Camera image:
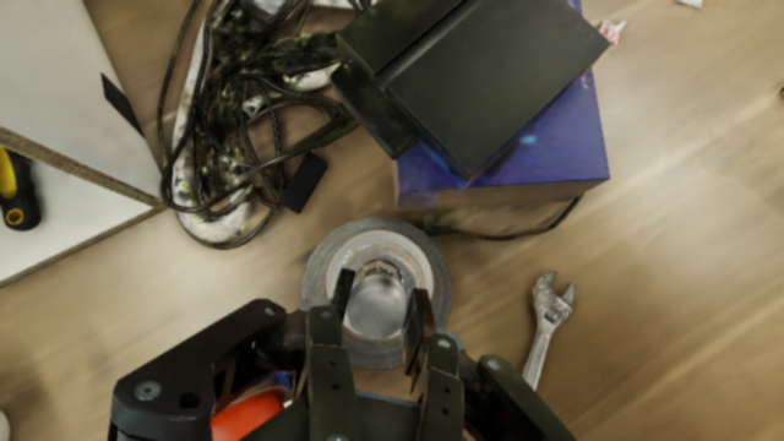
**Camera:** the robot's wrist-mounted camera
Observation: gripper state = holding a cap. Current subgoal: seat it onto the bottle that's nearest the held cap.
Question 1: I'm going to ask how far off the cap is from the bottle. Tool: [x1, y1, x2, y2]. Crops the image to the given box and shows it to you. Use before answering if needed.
[330, 240, 470, 380]
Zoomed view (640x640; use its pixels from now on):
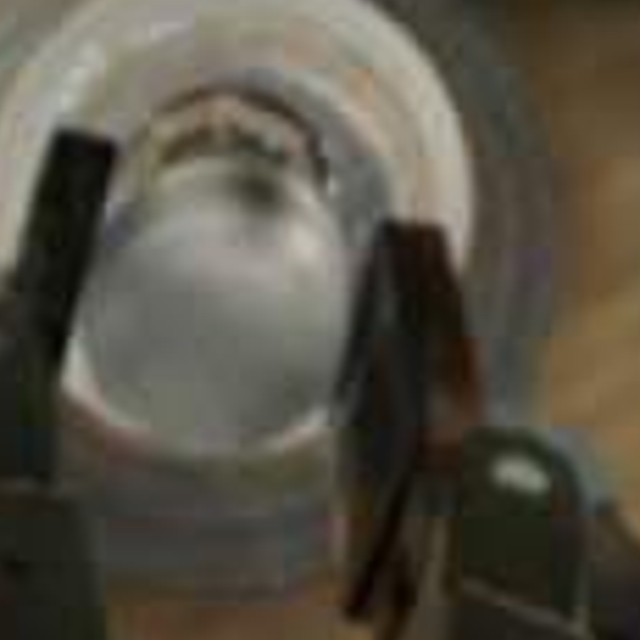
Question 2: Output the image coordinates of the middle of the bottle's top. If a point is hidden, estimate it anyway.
[220, 199]
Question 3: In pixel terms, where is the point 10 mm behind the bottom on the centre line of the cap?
[218, 327]
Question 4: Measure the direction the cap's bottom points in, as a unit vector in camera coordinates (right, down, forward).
[-0.03, -0.27, 0.96]
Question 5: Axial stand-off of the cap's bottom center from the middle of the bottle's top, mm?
Hard to tell from nearly end-on: about 0 to 16 mm. A look from the side would settle it.
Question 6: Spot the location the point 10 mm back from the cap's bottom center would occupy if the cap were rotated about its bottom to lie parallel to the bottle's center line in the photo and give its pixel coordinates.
[218, 280]
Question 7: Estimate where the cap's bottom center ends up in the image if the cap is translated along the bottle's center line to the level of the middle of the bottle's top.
[220, 279]
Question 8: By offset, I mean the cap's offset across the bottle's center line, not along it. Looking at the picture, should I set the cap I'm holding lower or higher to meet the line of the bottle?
higher
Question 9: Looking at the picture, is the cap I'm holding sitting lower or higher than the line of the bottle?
lower
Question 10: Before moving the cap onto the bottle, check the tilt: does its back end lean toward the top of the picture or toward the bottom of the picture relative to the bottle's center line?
down
